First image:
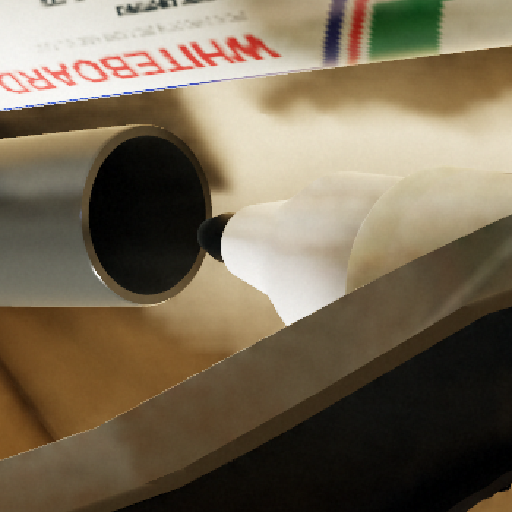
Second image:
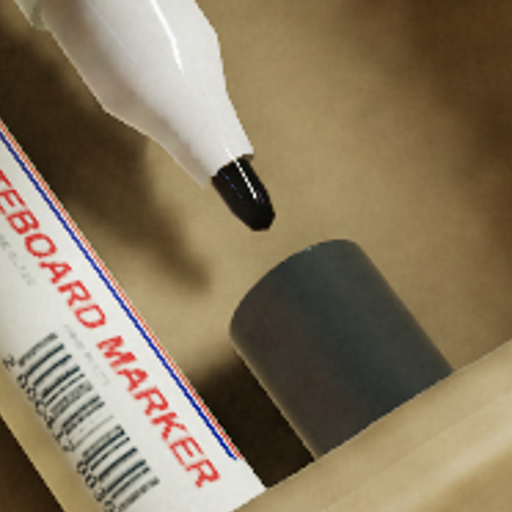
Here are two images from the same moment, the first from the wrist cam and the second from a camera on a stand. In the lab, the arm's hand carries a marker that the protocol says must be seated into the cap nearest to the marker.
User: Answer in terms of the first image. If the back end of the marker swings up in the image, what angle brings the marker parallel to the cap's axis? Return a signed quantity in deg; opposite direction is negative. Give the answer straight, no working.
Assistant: 7

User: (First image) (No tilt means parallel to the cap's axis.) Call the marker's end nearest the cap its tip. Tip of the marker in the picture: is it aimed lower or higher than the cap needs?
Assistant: higher

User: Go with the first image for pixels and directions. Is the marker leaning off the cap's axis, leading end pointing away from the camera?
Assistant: Yes

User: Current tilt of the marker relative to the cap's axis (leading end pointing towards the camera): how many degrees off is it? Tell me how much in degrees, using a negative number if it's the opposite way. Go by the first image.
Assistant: -13

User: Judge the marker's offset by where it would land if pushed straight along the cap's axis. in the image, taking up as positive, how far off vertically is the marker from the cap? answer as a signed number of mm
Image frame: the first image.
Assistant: -1.8 mm

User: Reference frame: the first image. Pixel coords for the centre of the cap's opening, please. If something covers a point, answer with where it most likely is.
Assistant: (149, 214)

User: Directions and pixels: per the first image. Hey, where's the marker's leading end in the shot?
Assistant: (206, 233)

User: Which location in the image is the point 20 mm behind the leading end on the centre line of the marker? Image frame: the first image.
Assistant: (362, 262)

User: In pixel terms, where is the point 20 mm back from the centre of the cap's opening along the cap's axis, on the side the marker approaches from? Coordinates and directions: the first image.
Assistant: (335, 203)

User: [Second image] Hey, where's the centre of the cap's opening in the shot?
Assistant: (295, 295)

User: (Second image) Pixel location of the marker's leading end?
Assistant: (268, 229)

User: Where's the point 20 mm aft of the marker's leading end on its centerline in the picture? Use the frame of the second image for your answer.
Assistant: (145, 50)

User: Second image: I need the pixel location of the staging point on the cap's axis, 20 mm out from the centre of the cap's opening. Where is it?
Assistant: (178, 138)

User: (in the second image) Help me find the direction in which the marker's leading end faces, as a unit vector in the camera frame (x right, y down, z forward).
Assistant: [0.57, 0.82, 0.04]

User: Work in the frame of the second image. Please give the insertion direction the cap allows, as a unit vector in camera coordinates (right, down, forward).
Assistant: [0.58, 0.78, -0.21]

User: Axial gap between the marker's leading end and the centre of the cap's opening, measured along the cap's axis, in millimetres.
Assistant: 6.6 mm

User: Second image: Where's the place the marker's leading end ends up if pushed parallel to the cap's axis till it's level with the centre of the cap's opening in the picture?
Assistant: (308, 282)

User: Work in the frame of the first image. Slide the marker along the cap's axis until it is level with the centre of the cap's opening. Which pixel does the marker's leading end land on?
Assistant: (149, 235)

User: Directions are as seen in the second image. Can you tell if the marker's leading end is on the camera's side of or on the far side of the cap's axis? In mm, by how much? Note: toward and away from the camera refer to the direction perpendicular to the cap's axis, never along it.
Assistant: Camera's side, 0.7 mm

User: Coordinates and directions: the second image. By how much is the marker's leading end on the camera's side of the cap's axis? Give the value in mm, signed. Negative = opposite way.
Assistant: 0.7
